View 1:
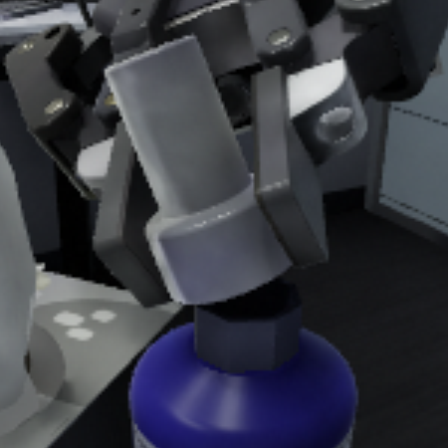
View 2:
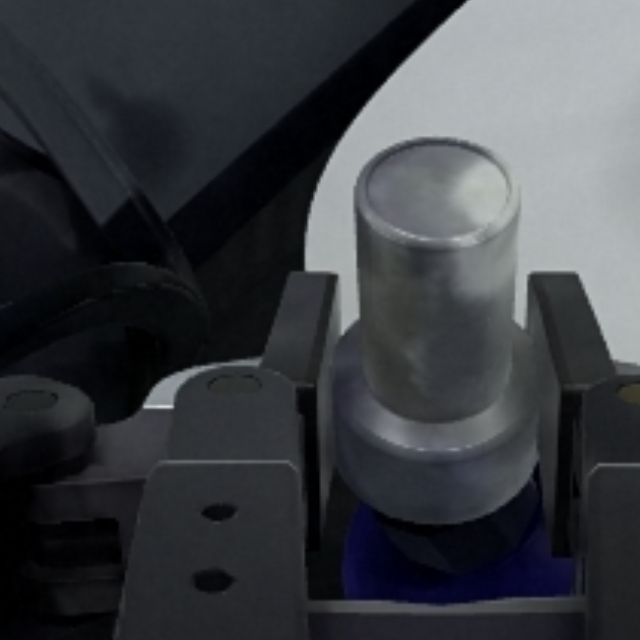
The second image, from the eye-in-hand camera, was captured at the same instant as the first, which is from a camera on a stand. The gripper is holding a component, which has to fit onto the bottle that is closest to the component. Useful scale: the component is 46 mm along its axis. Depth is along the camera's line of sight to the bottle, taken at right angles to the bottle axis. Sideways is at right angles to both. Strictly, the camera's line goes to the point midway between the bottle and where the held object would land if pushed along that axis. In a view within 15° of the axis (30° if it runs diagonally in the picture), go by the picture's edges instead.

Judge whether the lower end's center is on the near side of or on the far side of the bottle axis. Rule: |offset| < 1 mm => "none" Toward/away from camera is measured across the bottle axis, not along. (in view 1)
none

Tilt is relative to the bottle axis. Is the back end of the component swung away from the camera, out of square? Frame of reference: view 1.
Yes

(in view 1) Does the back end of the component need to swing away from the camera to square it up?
No

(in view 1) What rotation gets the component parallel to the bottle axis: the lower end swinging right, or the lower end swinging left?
Left

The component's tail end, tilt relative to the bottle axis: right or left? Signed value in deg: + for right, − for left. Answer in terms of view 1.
-22
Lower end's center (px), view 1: (235, 268)
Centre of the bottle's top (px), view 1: (247, 294)
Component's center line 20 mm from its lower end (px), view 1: (199, 178)
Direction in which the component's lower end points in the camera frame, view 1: [0.33, 0.84, 0.44]
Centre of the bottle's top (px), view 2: (435, 466)
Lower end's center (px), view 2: (435, 437)
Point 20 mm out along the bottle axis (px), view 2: (376, 386)
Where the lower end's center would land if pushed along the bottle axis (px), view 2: (451, 460)
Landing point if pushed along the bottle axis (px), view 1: (235, 294)
